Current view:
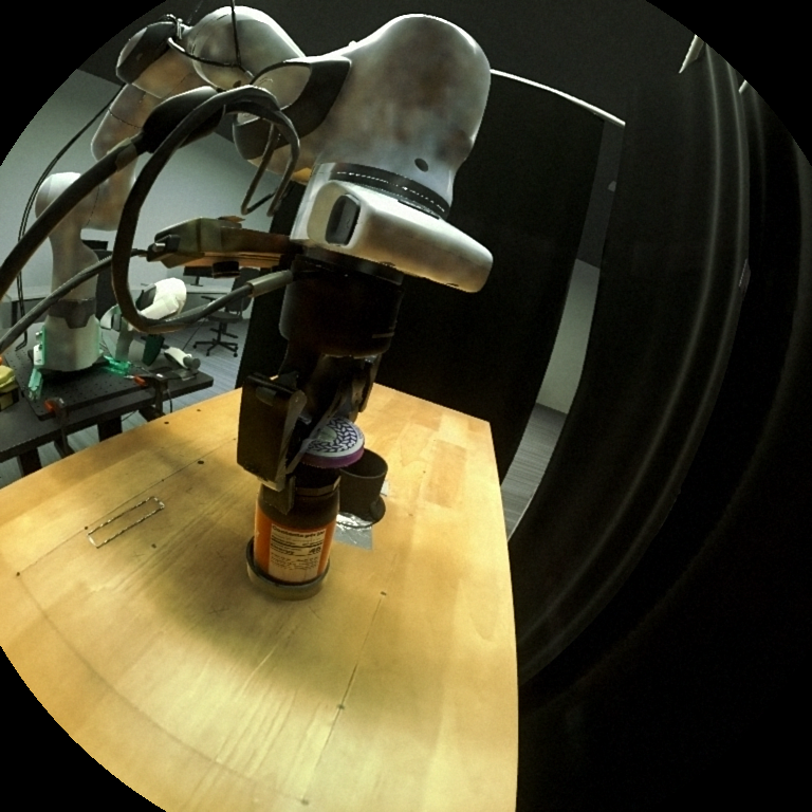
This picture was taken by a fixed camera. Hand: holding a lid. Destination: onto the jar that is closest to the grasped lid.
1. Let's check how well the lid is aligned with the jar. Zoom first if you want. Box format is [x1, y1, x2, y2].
[220, 400, 400, 580]
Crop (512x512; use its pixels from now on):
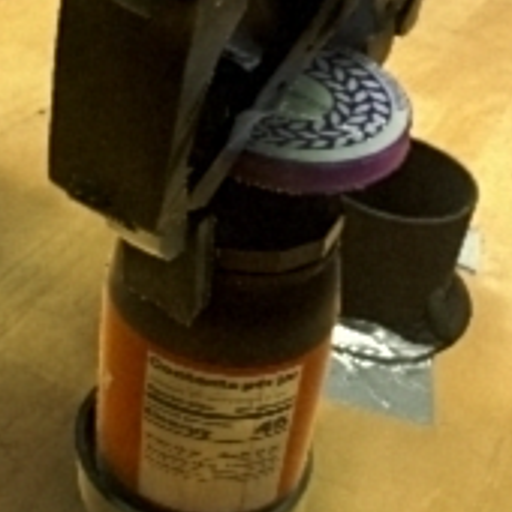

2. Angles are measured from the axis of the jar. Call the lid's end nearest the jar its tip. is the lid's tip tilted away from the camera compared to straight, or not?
yes

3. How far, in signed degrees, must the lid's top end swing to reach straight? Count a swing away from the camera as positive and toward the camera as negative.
+5.8°

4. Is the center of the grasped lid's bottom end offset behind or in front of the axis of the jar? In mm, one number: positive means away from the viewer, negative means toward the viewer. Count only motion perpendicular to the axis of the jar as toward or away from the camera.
-5.4

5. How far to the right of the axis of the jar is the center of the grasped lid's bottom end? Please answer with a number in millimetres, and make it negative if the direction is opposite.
8.3

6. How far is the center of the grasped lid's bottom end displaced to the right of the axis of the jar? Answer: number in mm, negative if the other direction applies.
8.3

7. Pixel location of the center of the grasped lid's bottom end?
(284, 113)

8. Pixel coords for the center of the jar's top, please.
(239, 187)

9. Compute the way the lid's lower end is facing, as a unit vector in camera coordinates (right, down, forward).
[-0.30, 0.87, 0.39]

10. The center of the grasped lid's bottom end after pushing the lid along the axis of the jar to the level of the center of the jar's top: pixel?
(267, 203)

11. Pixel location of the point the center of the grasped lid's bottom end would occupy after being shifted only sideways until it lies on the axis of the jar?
(255, 97)

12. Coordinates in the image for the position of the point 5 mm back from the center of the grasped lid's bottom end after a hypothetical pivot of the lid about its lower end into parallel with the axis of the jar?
(288, 96)

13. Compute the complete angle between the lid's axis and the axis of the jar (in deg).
5.8°
